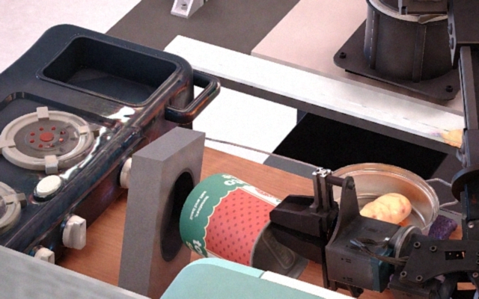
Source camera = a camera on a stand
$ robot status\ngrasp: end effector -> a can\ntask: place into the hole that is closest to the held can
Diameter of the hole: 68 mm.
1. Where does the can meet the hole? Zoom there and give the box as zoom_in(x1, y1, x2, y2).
zoom_in(120, 79, 340, 299)
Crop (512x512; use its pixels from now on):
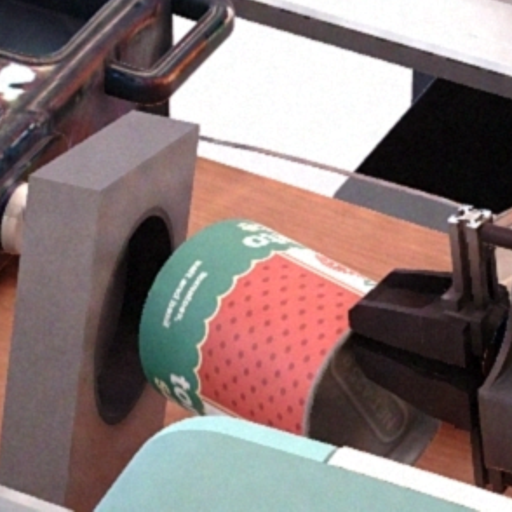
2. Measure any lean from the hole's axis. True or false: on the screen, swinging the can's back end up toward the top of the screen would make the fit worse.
False
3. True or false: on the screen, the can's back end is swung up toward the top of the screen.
False
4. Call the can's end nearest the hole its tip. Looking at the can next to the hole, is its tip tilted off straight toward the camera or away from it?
Its tip is tilted off away from the camera.
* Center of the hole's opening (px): (134, 315)
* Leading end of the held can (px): (212, 311)
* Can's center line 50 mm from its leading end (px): (315, 365)
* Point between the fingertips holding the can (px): (364, 322)
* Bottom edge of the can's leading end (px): (177, 402)
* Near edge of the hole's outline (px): (104, 309)
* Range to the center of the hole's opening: 136.8 cm
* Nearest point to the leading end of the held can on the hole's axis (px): (208, 332)
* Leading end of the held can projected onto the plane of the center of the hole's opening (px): (138, 294)
